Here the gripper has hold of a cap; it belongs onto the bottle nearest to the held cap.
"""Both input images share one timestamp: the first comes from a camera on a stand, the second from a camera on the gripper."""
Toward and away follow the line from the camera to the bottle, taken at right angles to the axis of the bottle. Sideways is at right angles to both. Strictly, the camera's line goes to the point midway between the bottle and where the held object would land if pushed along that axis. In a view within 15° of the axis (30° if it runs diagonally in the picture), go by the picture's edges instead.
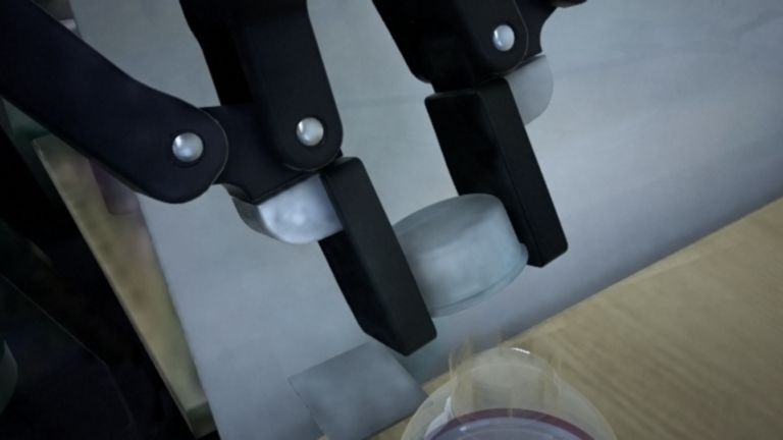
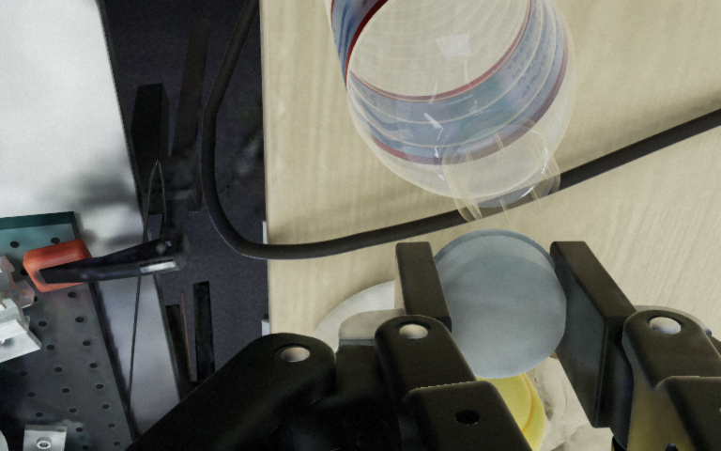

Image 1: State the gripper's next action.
Swing the cap's rear end 17.5° right and 12.6° towards the camera, pivoting on its leading end. Shift the cap 9 mm right and 9 mm away from the camera. Then push it straight on.
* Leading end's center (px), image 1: [457, 278]
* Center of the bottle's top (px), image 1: [504, 357]
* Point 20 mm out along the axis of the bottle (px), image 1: [501, 288]
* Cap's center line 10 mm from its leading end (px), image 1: [439, 234]
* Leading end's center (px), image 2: [489, 293]
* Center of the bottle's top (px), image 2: [508, 190]
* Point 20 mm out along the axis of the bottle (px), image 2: [533, 248]
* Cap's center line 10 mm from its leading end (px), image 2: [498, 316]
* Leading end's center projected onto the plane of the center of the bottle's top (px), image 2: [456, 200]
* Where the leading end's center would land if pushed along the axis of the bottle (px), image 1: [466, 386]
